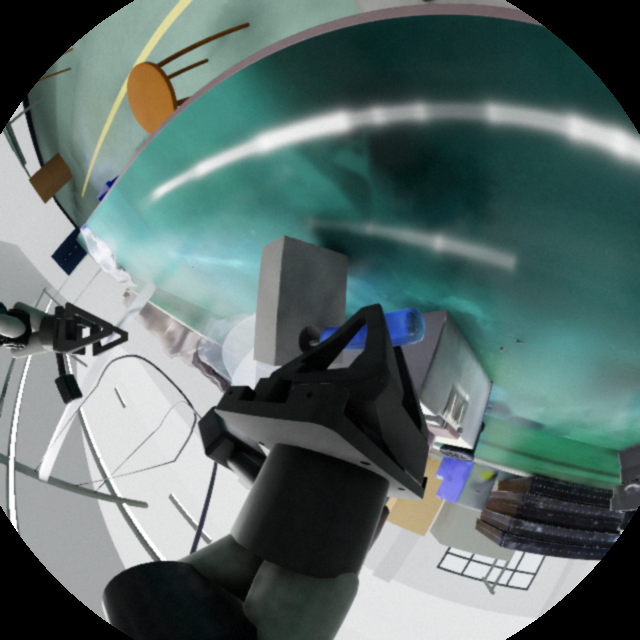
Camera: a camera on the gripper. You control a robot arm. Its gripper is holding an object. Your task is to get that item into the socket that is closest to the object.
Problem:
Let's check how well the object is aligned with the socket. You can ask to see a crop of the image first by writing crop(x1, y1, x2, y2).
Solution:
crop(300, 300, 400, 400)
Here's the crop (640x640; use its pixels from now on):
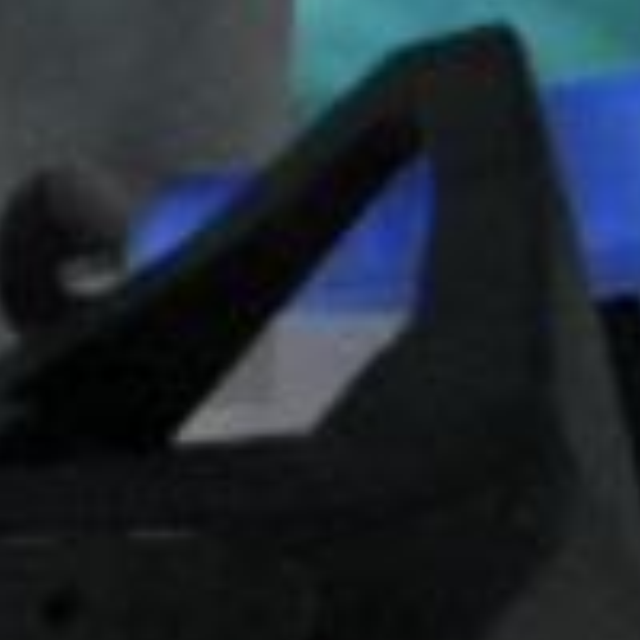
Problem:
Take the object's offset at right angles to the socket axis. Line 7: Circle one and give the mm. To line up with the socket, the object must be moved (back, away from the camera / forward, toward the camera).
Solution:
Back, away from the camera, 1.9 mm
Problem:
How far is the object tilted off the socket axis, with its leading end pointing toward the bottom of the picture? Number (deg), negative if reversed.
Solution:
+11
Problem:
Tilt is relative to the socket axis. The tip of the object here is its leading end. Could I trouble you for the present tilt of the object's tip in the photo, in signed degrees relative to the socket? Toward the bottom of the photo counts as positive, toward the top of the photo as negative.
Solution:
+11°
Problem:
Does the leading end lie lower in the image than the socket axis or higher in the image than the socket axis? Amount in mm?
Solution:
lower, 2.1 mm
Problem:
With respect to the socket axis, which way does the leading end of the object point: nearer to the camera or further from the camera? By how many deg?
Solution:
nearer, 10 degrees
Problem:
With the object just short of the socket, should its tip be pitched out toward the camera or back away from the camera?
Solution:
Back away from the camera
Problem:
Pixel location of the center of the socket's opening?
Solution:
(72, 260)
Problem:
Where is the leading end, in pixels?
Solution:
(70, 277)
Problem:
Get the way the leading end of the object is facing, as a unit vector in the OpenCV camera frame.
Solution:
[-0.76, 0.18, 0.63]
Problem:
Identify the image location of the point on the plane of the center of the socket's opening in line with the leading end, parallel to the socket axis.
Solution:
(58, 276)
